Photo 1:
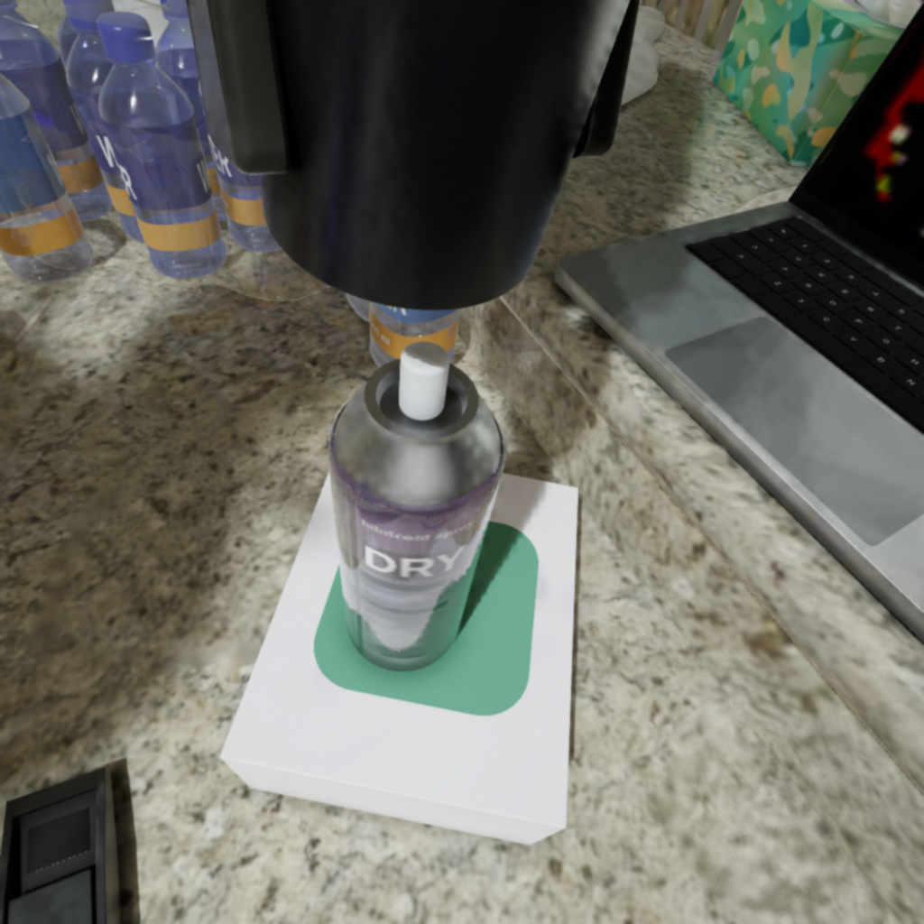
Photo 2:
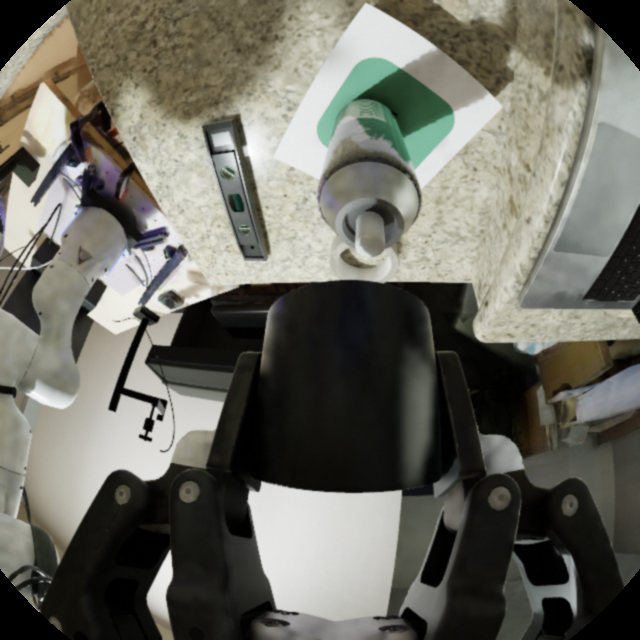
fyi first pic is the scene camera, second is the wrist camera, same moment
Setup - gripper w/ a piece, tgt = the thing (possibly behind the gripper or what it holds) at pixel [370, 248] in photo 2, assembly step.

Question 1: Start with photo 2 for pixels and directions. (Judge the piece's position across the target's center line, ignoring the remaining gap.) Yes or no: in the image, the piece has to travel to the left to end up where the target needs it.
No
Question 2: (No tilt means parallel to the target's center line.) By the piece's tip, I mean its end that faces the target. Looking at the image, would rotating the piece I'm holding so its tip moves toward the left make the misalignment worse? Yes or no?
Yes
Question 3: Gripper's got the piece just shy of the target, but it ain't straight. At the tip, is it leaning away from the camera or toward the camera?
Toward
